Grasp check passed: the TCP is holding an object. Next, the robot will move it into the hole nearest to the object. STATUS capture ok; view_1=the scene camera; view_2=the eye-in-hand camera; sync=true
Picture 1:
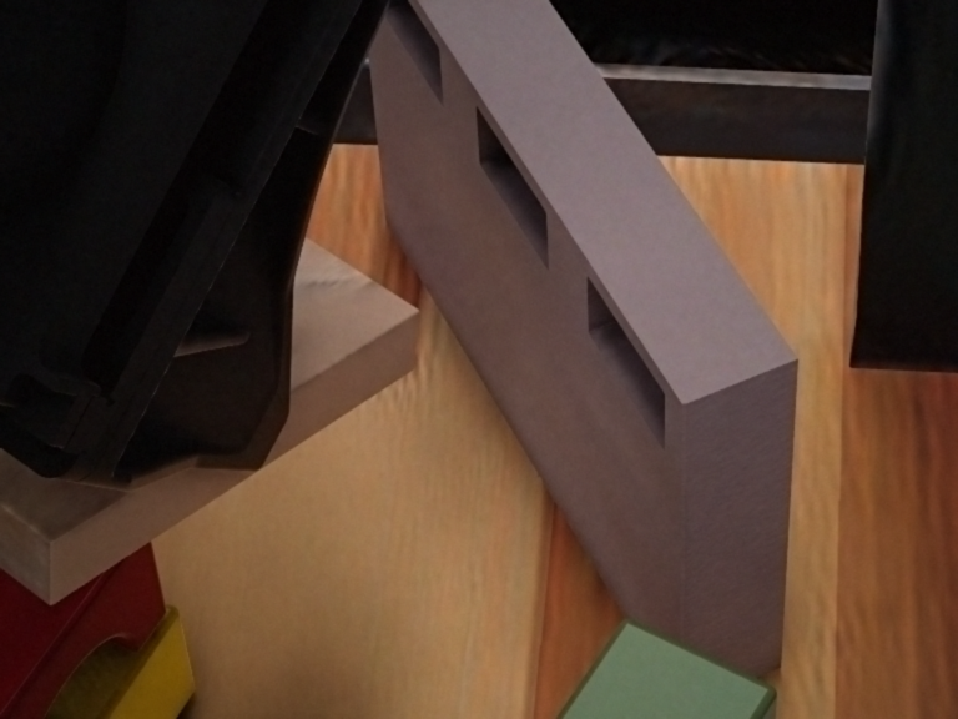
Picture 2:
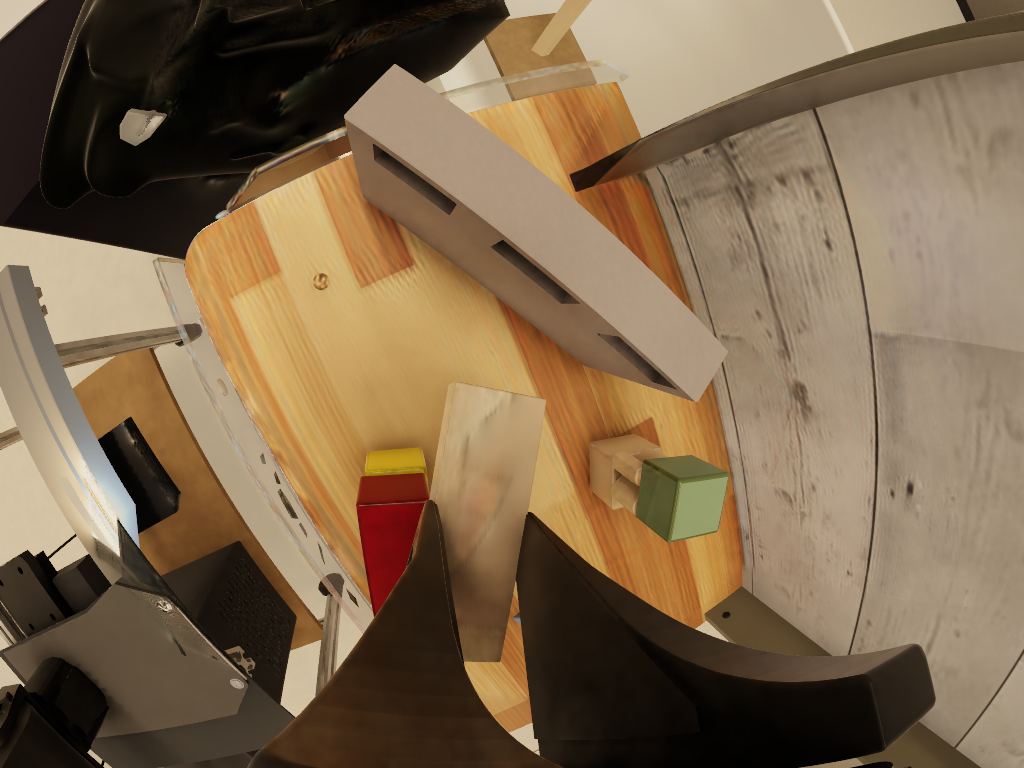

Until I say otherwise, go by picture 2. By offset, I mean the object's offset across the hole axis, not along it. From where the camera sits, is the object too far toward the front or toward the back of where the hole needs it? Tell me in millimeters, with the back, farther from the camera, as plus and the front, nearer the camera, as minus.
+3.7 mm
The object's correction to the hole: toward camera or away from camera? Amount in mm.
Toward camera, 3.7 mm.
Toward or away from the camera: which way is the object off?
Away from the camera
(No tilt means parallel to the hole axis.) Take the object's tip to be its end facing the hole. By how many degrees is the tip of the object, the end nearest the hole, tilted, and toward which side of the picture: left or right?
25° to the left
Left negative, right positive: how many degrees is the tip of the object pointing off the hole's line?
-25°
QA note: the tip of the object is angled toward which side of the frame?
Left
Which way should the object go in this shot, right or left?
It should go left.
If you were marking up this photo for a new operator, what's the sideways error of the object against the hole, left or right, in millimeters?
Right, 11.9 mm
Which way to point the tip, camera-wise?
Toward the camera.
